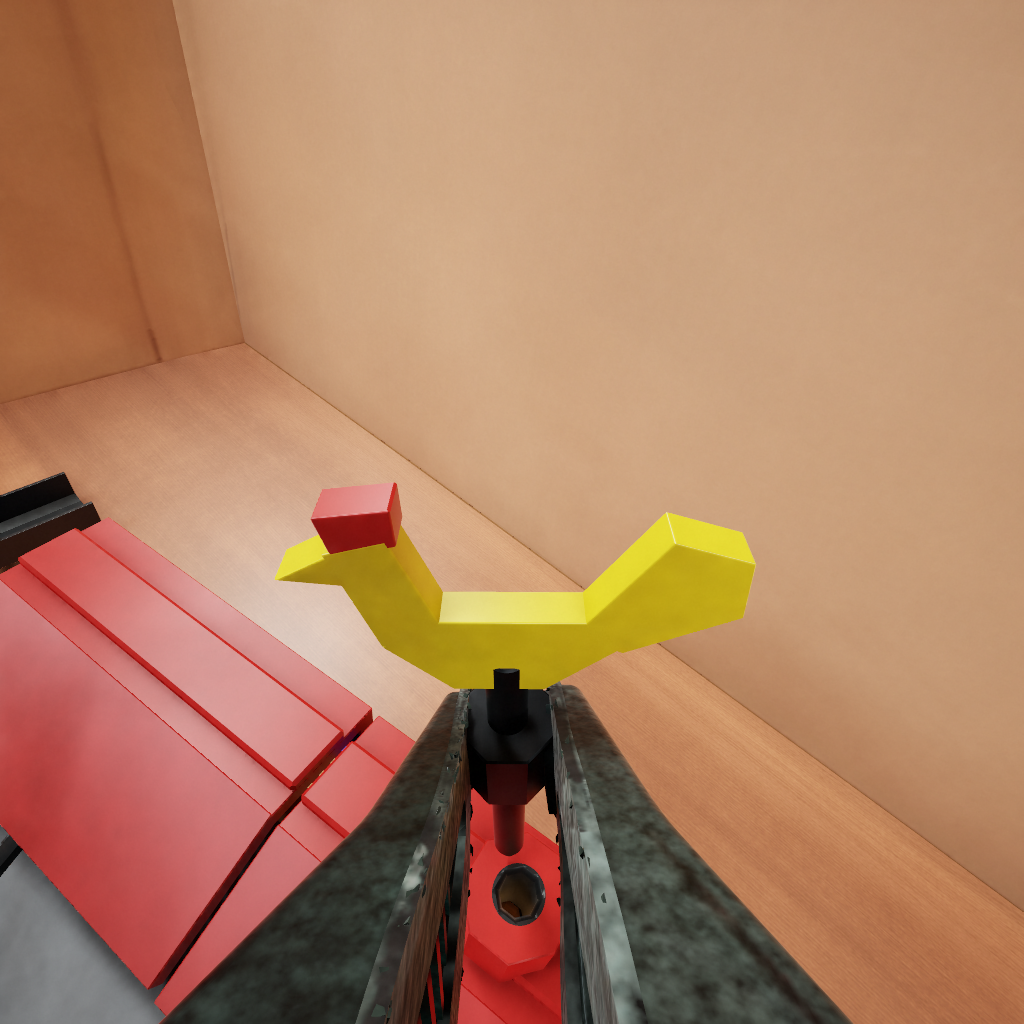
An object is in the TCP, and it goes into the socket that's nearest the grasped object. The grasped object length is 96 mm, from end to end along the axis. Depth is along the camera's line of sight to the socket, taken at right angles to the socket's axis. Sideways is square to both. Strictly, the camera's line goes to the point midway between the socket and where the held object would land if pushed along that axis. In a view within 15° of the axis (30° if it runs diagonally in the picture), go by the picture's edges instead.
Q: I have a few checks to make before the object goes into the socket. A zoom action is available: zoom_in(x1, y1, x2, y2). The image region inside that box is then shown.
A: zoom_in(410, 780, 600, 970)
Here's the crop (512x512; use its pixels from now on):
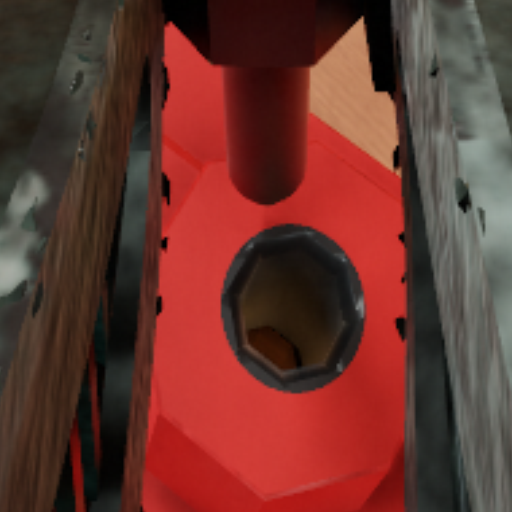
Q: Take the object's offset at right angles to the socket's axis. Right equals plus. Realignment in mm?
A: 4.9 mm
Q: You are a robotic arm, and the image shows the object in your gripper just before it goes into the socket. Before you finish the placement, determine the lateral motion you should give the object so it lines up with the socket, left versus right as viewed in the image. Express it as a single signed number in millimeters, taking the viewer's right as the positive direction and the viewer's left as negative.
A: +4.9 mm
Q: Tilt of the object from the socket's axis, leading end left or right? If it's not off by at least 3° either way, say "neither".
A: Right
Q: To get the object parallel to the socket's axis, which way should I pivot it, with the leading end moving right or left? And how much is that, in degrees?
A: 7° left
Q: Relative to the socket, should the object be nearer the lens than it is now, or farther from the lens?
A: Nearer
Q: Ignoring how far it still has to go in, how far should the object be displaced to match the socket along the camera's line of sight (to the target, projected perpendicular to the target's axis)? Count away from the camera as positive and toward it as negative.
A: -5.5 mm
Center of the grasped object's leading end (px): (267, 189)
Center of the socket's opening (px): (293, 305)
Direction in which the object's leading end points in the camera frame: [0.00, 0.75, 0.66]
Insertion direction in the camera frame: [-0.12, 0.73, 0.67]
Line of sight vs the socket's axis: 16°
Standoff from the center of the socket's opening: 2.8 mm
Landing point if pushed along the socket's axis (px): (263, 201)
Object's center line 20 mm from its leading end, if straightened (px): (302, 88)
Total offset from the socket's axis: 7.4 mm
